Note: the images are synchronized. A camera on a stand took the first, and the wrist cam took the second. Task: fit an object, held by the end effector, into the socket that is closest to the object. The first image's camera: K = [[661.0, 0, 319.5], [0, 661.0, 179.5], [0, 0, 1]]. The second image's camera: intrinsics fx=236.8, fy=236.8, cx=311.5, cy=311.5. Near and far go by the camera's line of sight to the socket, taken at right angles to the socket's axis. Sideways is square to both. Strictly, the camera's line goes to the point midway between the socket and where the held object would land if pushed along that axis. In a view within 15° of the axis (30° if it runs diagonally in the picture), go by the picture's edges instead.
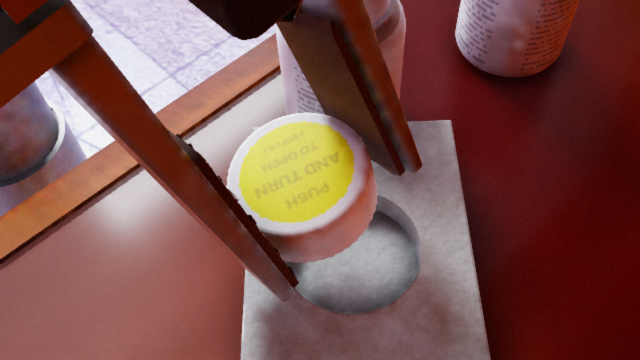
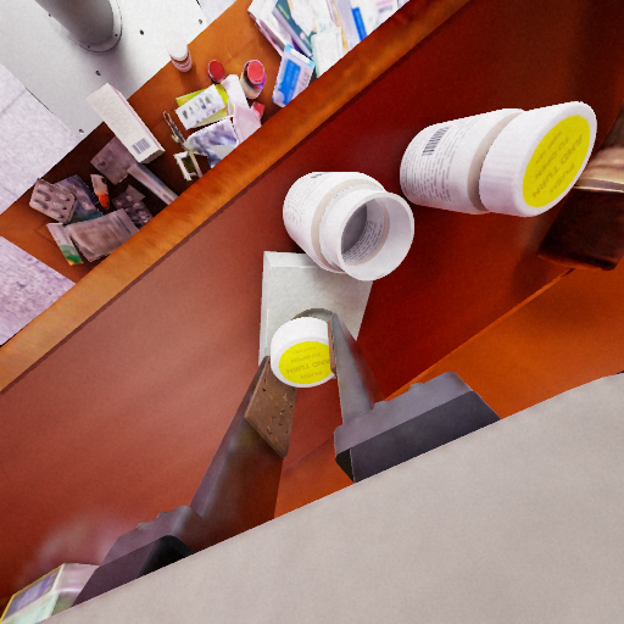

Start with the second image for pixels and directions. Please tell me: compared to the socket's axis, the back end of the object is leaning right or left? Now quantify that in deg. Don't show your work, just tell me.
left, 10 deg

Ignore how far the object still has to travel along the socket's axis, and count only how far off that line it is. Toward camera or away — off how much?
11 mm toward the camera.

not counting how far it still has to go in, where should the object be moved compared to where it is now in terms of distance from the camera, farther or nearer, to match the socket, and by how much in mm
farther, 11 mm

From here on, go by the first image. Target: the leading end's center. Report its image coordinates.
(308, 199)

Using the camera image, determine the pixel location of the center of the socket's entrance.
(351, 248)

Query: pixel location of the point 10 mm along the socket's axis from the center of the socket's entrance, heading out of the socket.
(351, 230)

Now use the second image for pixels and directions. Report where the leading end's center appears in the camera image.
(304, 345)

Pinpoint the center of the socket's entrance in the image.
(312, 335)

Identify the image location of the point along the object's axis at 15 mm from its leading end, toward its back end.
(307, 364)

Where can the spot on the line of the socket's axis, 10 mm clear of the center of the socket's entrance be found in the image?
(317, 344)

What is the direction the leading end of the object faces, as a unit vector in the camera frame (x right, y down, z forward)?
[-0.13, -0.53, 0.84]

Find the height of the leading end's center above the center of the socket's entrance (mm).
17 mm

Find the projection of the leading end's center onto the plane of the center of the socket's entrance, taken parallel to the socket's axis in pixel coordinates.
(297, 328)

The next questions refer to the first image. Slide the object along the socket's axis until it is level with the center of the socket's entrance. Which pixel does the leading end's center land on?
(312, 231)

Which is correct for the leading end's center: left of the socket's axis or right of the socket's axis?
left

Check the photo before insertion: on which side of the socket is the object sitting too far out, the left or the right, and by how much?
The left, 11 mm

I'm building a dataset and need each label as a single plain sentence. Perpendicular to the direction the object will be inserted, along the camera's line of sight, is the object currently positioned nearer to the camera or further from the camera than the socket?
It is positioned further from the camera.
